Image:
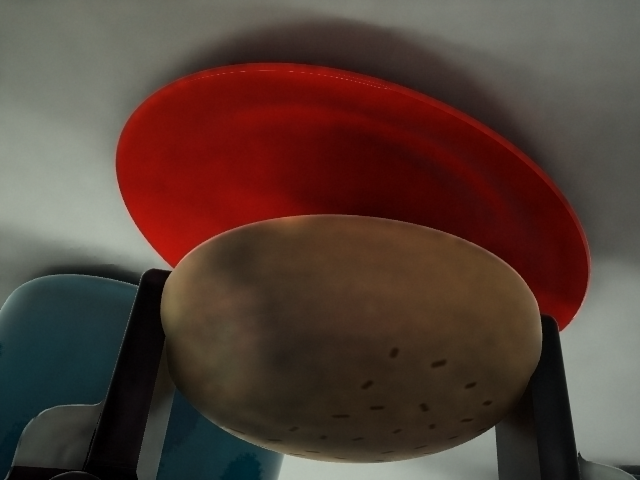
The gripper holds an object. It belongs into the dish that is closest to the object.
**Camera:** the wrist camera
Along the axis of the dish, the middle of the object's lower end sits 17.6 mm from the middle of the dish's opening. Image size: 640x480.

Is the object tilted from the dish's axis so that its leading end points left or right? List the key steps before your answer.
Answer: Leading end at (350, 311)
20 mm back along its center line: (345, 414)
If it were straight, that would be at (320, 409)
The difference has a component of 24.4 px right
At about 5.83 px/mm, that's 24.4 / 5.83 = 4.2 mm
Its back end leans asin(4.2 / 20) = 12° that way, so its leading end points left
Answer: Left
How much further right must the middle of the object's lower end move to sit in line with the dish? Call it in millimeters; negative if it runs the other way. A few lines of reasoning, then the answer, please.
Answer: Leading end at (350, 311), dish at (334, 246)
Gap along the axis ≈ 17.6 mm
Pushed straight in, it lands at (373, 235)
Its miss has a component of 33.7 px right
Scale that way ≈ 4.91 px/mm
Offset = 33.7 / 4.91 = 6.9 mm
Answer: -6.9
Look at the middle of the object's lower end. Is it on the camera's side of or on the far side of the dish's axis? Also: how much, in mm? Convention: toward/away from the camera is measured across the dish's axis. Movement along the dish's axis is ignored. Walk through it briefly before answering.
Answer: Leading end at (350, 311), dish at (334, 246)
Gap along the axis ≈ 17.6 mm
Pushed straight in, it lands at (373, 235)
Its miss has a component of 21.8 px towards the camera
Scale that way ≈ 2.65 px/mm
Offset = 21.8 / 2.65 = 8.2 mm
Answer: Camera's side, 8.2 mm
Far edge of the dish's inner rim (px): (310, 331)
